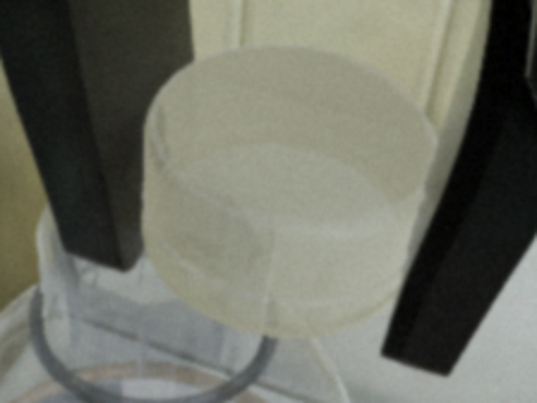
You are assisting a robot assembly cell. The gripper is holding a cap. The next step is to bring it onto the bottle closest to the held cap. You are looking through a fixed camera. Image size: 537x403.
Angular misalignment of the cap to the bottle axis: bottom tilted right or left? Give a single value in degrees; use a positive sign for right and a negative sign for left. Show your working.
Bottom at [280, 225]
10 mm back along its center line: [291, 149]
If it were straight, that would be at [294, 142]
The difference has a component of 2.4 px left
At about 10.92 px/mm, that's 2.4 / 10.92 = 0.2 mm
Its upper end leans asin(0.2 / 10) = 1° that way, so its bottom points right
So: 1

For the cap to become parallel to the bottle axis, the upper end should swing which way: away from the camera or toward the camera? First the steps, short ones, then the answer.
Bottom at [280, 225]
10 mm back along its center line: [291, 149]
If it were straight, that would be at [294, 142]
The difference has a component of 7.2 px toward the camera
At about 6.06 px/mm, that's 7.2 / 6.06 = 1.2 mm
Its upper end leans asin(1.2 / 10) = 7° that way, so its bottom points away from the camera
So: Away
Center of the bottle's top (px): [156, 239]
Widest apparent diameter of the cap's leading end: 276 px
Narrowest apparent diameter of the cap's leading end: 199 px
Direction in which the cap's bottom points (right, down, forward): [0.04, 0.59, 0.81]
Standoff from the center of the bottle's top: 3.7 mm
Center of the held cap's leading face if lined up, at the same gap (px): [157, 211]
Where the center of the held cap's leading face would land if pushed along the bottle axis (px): [275, 253]
